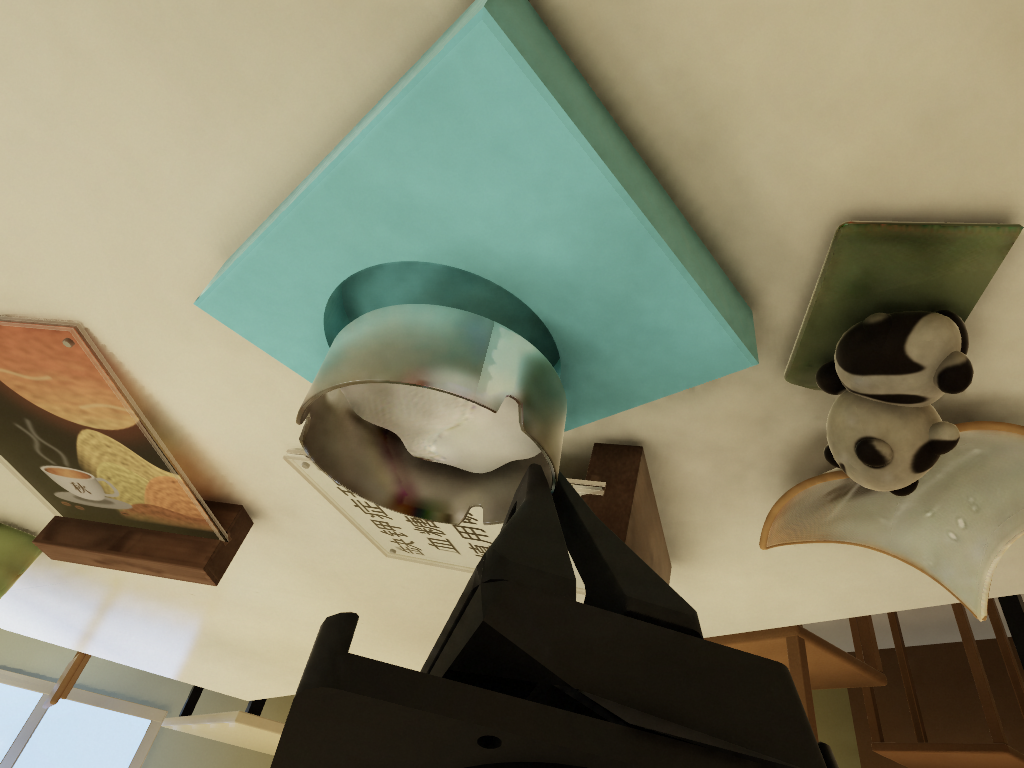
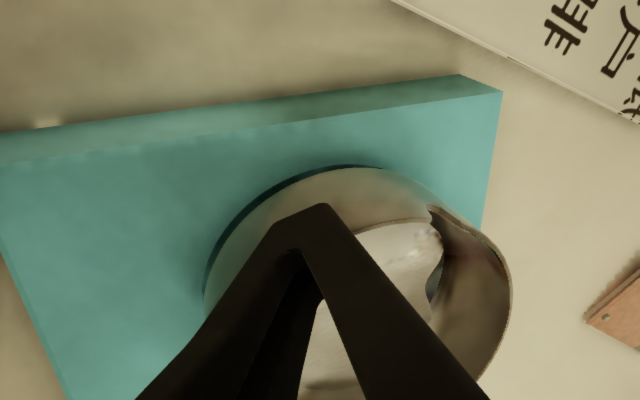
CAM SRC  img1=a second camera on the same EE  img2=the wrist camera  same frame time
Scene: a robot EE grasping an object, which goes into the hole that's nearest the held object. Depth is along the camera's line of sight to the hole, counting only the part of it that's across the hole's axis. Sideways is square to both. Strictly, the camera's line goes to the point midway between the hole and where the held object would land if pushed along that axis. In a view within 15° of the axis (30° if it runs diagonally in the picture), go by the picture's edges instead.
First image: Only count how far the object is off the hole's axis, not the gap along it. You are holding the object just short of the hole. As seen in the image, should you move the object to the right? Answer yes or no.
No
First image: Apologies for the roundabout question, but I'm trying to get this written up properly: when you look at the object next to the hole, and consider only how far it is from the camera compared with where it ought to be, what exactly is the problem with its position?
It's too far from the camera
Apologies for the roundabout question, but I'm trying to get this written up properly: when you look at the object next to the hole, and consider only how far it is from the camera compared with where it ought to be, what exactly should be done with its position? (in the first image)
Move it closer to the camera
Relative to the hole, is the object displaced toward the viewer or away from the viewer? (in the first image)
Away from the viewer
